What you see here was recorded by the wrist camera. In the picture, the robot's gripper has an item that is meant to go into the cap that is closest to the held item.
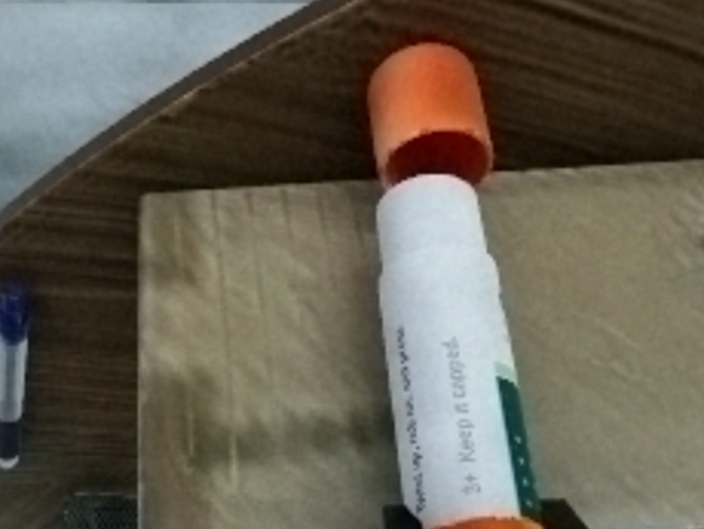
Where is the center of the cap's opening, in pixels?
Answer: (435, 168)

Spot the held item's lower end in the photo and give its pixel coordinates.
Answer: (426, 209)

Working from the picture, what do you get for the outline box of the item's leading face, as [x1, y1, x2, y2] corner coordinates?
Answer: [376, 174, 476, 240]

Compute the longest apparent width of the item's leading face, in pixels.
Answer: 102

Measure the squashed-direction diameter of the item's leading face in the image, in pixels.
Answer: 64

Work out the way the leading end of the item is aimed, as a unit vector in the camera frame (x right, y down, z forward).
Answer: [-0.09, -0.92, 0.38]

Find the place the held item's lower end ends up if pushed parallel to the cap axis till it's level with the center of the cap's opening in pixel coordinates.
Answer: (422, 187)

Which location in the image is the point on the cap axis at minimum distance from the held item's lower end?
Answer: (439, 190)

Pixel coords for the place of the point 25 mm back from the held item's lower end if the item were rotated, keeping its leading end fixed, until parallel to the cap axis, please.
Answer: (442, 301)

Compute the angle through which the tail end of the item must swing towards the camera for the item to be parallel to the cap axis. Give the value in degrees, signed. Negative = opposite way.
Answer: -1

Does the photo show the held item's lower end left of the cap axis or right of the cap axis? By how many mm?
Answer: 3.6 mm left

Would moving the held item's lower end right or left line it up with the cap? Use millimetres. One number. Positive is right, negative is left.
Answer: 3.6

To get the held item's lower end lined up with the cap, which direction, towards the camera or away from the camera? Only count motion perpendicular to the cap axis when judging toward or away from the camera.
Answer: towards

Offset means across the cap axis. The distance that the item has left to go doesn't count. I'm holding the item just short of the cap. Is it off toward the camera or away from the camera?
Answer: It's off away from the camera.

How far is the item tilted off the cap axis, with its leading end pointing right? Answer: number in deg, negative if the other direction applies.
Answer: 1

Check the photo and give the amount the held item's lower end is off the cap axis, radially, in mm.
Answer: 6.5
